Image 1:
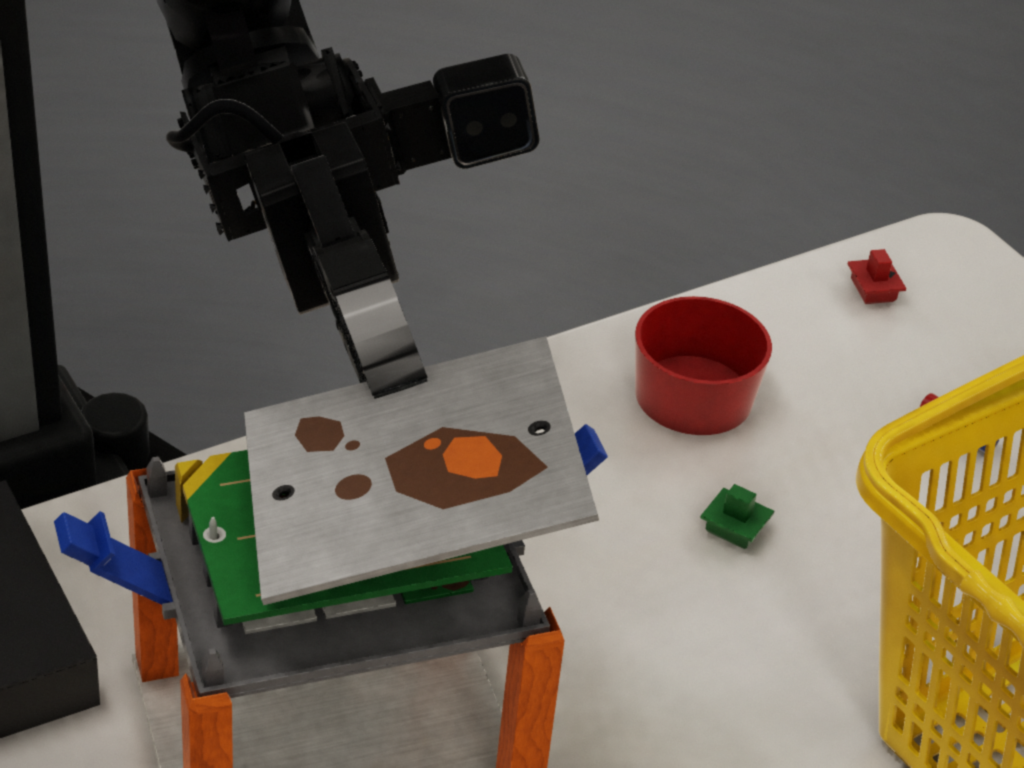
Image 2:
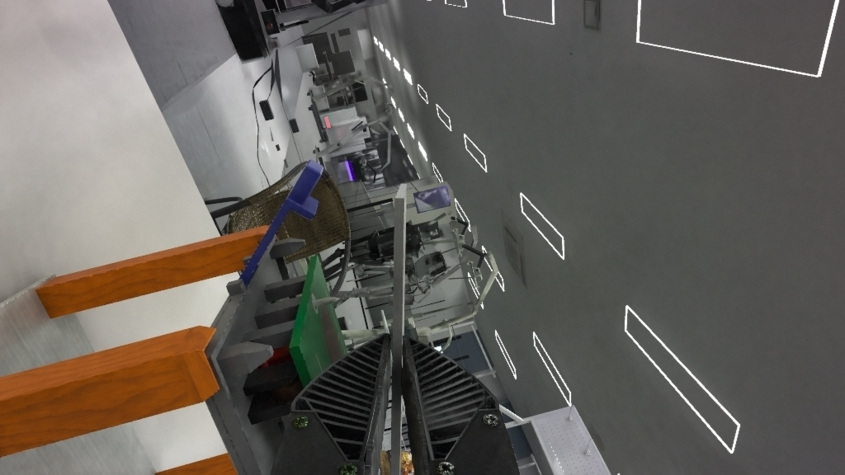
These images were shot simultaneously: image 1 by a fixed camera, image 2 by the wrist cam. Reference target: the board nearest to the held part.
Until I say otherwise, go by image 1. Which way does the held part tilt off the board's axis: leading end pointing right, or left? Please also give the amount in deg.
Right, 15 deg
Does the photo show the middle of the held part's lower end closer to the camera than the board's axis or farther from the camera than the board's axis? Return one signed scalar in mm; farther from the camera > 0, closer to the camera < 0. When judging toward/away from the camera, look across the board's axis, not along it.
-4.5
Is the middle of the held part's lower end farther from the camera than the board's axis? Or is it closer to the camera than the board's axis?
Closer
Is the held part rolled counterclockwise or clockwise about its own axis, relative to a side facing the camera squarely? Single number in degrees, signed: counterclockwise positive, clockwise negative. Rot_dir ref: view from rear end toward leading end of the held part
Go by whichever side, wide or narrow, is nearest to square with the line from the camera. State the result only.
-4
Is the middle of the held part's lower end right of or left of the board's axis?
Right
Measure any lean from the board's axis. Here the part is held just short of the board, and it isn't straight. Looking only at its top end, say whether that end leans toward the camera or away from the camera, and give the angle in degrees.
Away from the camera, 3°
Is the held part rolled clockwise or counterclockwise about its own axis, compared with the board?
Clockwise
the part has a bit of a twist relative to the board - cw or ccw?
cw
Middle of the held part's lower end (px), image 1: (413,466)
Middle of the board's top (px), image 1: (341,512)
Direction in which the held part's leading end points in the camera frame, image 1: [0.19, 0.77, 0.61]
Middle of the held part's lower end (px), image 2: (396,324)
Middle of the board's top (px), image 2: (346,400)
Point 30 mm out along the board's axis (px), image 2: (403,385)
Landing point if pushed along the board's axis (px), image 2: (332,341)
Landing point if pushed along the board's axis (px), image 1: (409,523)
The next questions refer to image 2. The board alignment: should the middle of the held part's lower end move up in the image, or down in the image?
Down
